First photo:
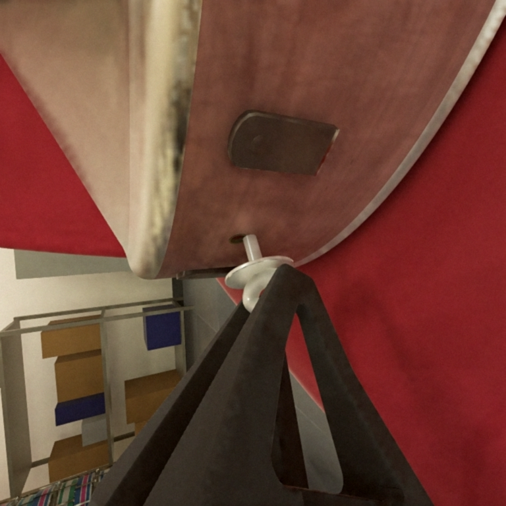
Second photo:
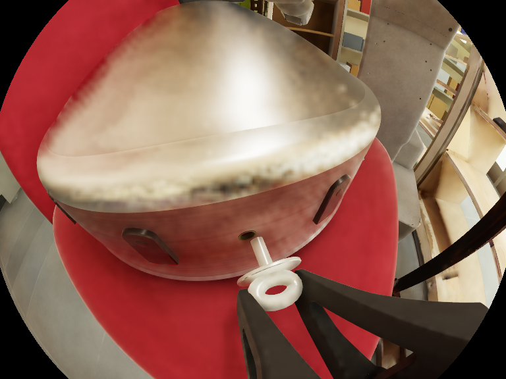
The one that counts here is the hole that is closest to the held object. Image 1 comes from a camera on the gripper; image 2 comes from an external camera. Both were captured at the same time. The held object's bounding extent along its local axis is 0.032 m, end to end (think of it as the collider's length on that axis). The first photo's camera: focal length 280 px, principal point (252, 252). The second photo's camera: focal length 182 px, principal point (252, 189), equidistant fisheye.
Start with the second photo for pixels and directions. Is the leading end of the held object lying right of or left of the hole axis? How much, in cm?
0.3 cm right

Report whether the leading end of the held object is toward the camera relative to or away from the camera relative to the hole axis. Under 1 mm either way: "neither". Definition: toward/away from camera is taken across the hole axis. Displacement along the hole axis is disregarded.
Away

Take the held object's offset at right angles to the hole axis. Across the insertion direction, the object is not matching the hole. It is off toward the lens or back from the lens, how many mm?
Back from the lens, 4 mm.

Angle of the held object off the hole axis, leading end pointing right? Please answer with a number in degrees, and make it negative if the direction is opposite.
-1
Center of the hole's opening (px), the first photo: (238, 239)
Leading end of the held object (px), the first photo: (249, 238)
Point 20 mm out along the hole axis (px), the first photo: (250, 284)
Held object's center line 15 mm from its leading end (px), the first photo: (259, 271)
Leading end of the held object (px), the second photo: (256, 239)
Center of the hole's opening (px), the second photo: (247, 236)
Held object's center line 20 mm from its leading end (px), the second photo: (273, 282)
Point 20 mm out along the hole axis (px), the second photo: (263, 280)
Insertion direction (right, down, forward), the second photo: [-0.31, -0.73, 0.61]
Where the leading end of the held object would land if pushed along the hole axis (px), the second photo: (255, 237)
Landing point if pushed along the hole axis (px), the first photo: (248, 234)

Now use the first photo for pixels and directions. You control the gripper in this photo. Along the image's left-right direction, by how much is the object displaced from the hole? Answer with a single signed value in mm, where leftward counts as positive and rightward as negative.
-5 mm

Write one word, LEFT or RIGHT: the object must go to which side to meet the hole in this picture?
LEFT

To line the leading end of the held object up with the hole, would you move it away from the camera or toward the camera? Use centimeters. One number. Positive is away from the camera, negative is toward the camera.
0.2
